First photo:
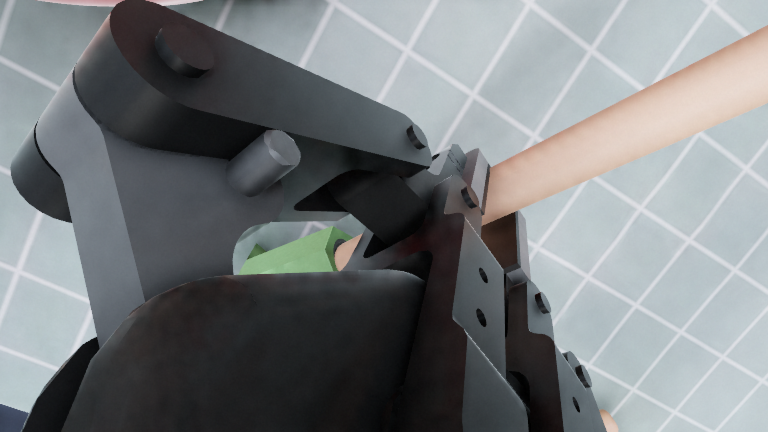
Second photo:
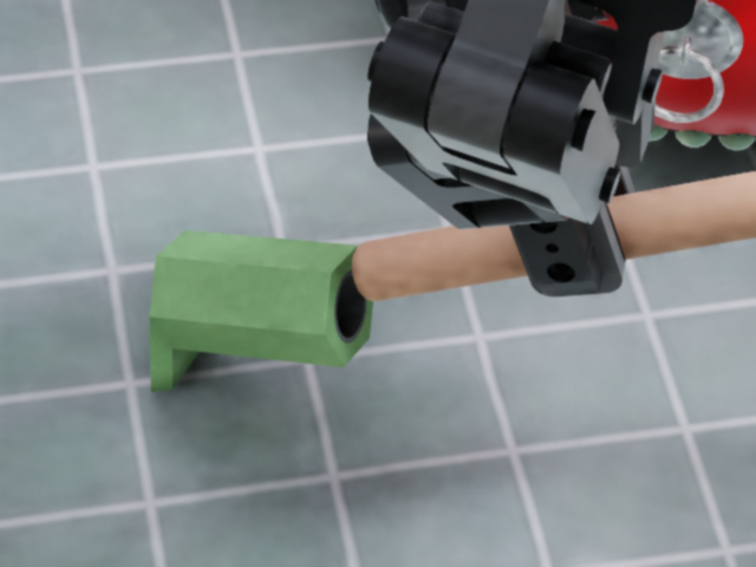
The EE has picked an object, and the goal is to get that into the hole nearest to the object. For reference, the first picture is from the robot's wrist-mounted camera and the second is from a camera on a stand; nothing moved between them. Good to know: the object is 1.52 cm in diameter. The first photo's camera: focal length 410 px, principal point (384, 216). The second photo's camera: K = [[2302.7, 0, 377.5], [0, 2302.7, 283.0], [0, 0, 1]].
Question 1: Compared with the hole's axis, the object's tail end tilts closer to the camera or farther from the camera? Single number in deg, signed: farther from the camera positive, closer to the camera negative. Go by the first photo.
-13

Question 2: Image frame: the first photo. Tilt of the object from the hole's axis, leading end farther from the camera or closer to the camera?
farther

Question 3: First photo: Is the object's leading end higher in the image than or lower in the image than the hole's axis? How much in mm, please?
lower, 1.5 mm

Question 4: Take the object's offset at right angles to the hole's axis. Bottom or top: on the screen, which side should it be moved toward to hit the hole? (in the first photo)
top

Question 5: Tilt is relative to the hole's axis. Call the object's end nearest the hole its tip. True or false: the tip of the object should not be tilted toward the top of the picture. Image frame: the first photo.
False

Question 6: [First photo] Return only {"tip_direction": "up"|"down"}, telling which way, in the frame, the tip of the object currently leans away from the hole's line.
{"tip_direction": "down"}

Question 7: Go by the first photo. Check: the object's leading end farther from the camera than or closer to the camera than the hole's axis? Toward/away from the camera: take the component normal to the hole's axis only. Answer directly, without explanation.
closer

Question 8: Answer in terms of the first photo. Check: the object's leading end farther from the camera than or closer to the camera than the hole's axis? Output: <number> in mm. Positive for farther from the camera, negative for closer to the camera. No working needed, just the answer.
-10.0
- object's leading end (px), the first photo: (345, 263)
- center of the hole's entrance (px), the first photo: (346, 259)
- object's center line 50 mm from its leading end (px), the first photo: (448, 215)
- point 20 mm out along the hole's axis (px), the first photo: (386, 244)
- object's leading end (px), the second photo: (361, 273)
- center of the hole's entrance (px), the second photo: (350, 306)
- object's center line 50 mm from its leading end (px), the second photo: (547, 240)
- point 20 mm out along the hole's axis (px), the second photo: (423, 313)
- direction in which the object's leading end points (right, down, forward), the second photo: [-0.89, 0.15, 0.43]
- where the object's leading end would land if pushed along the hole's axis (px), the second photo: (344, 271)
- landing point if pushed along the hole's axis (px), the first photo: (335, 266)
